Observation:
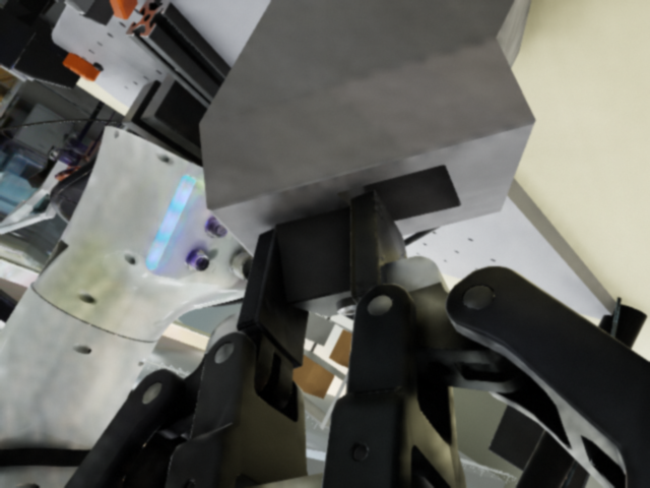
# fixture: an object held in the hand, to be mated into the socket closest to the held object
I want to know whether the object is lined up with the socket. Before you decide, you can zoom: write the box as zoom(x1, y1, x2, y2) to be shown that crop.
zoom(110, 0, 510, 400)
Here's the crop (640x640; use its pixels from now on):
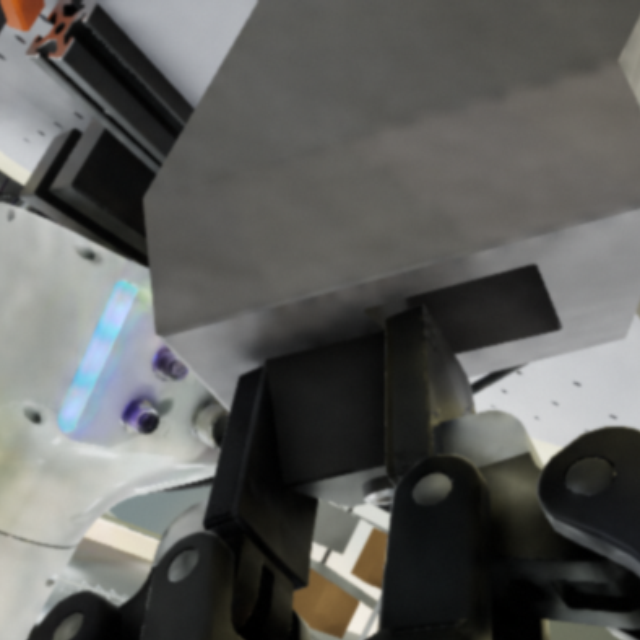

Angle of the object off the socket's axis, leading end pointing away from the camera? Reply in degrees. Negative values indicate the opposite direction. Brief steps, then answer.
If it were straight, the object would be seen about 64° from end-on
It's seen about 64° from end-on
Its back end leans 64 - 64 = 0°
Final answer: 0

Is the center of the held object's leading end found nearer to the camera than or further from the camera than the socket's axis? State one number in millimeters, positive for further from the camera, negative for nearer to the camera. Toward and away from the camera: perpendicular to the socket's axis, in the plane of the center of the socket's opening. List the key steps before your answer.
Leading end at [359, 364], socket at [470, 320]
Gap along the axis ≈ 2.5 mm
Pushed straight in, it lands at [356, 352]
Its miss has a component of 2.0 px further from the camera
Scale that way ≈ 2.32 px/mm
Offset = 2.0 / 2.32 = 0.9 mm
Final answer: 0.9

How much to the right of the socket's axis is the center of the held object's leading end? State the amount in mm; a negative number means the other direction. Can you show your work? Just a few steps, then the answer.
Leading end at [359, 364], socket at [470, 320]
Gap along the axis ≈ 2.5 mm
Pushed straight in, it lands at [356, 352]
Its miss has a component of 118.6 px to the left
Scale that way ≈ 5.15 px/mm
Offset = 118.6 / 5.15 = 23.0 mm
Final answer: -23.0

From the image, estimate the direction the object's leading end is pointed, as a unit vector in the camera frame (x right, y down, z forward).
[-0.18, -0.90, 0.40]

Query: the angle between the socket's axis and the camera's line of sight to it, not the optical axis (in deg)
63°

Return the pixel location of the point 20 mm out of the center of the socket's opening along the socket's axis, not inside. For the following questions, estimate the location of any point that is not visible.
[499, 414]

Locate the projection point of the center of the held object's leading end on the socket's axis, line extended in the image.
[474, 331]

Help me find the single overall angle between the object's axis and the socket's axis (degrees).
1°
